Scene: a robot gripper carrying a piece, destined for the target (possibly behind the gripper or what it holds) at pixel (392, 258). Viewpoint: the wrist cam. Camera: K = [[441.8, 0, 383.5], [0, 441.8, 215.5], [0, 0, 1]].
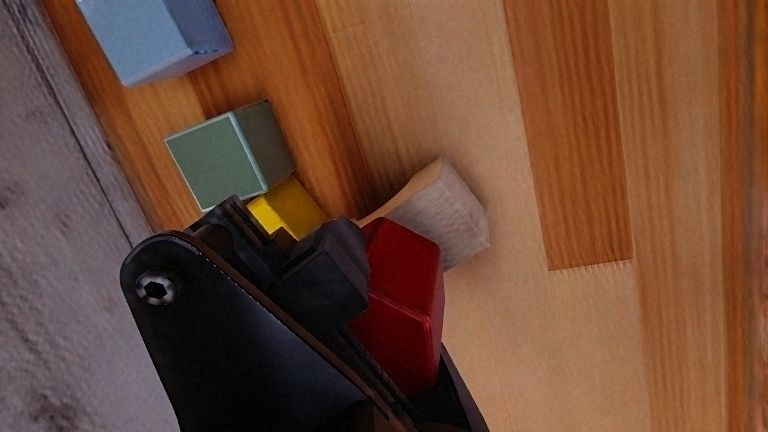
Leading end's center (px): (386, 273)
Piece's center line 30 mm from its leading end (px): (368, 327)
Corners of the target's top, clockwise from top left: (303, 268), (438, 177), (491, 246), (353, 325)
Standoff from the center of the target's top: 7.7 mm
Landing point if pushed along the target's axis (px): (390, 262)
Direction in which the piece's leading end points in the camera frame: [0.18, -0.37, 0.91]

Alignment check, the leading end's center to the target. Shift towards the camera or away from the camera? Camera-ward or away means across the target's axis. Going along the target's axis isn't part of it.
Towards

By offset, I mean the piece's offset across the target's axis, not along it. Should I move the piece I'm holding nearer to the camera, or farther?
I should move it nearer.
